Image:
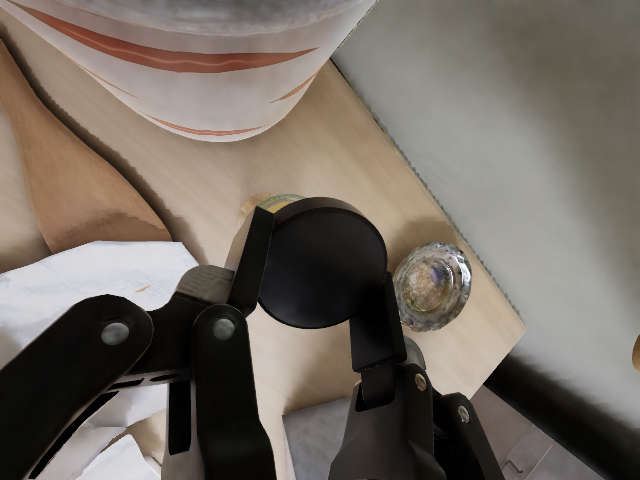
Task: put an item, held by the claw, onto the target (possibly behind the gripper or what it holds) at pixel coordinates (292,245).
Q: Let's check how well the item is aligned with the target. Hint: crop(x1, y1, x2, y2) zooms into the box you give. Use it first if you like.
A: crop(220, 110, 470, 360)
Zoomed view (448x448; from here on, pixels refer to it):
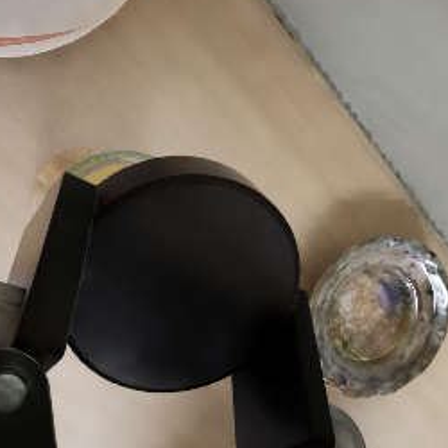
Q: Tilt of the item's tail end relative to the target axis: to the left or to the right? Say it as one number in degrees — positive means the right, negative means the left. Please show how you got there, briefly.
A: Leading end at x=172, y=267
10 mm back along its center line: x=182, y=290
If it were straight, that would be at x=186, y=279
The difference has a component of 3.6 px to the left
At about 4.7 px/mm, that's 3.6 / 4.7 = 0.8 mm
Its tail end leans asin(0.8 / 10) = 5° that way, so its leading end points to the right
So: -5
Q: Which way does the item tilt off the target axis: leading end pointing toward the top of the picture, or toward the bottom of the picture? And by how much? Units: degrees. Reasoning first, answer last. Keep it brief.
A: Leading end at x=172, y=267
10 mm back along its center line: x=182, y=290
If it were straight, that would be at x=186, y=279
The difference has a component of 11.1 px toward the bottom of the picture
At about 4.73 px/mm, that's 11.1 / 4.73 = 2.3 mm
Its tail end leans asin(2.3 / 10) = 13° that way, so its leading end points toward the top of the picture
So: 13° up
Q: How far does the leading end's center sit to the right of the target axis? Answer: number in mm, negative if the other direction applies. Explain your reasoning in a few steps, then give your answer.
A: Leading end at x=172, y=267, target at x=130, y=242
Gap along the axis ≈ 25.4 mm
Pushed straight on, it lands at x=145, y=244
Its miss has a component of 15.0 px to the right
Scale that way ≈ 3.65 px/mm
Offset = 15.0 / 3.65 = 4.1 mm
So: +4.1
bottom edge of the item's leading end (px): x=167, y=359
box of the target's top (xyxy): [42, 156, 209, 323]
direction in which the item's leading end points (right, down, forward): [-0.22, -0.41, 0.89]
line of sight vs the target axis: 17°
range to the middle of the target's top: 13.2 cm
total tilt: 14°
